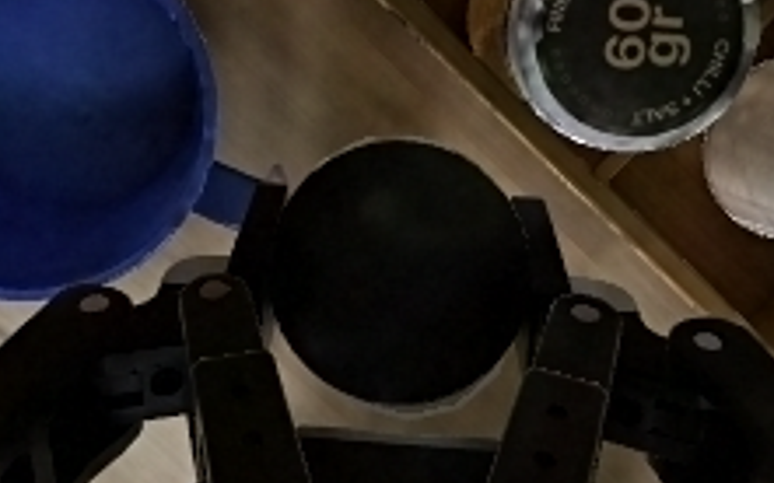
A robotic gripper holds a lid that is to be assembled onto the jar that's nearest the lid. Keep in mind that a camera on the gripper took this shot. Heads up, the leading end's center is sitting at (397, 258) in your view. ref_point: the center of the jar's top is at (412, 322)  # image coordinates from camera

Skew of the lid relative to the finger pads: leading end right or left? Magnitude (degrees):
0°
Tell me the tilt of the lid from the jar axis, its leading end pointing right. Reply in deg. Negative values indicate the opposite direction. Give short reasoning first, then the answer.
Leading end at (397, 258)
10 mm back along its center line: (398, 268)
If it were straight, that would be at (401, 274)
The difference has a component of 1.7 px left
At about 5.09 px/mm, that's 1.7 / 5.09 = 0.3 mm
Its tail end leans asin(0.3 / 10) = 2° that way, so its leading end points right
Answer: 2
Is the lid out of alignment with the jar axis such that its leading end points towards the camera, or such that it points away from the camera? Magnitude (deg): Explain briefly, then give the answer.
If it were straight, the lid would be seen about 18° from end-on
It's seen about 11° from end-on
Its tail end leans 18 - 11 = 7° towards the camera, so its leading end points away from the camera
Answer: Away, 7°
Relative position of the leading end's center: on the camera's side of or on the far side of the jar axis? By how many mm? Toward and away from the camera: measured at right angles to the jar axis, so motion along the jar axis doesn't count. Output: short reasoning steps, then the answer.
Leading end at (397, 258), jar at (412, 322)
Gap along the axis ≈ 6.8 mm
Pushed straight on, it lands at (395, 248)
Its miss has a component of 75.4 px towards the camera
Scale that way ≈ 4.44 px/mm
Offset = 75.4 / 4.44 = 17.0 mm
Answer: Camera's side, 17.0 mm
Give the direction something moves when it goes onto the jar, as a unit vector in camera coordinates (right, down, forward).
[-0.02, -0.13, 0.99]
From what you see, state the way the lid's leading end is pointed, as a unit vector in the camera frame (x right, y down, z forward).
[0.04, -0.01, 1.00]
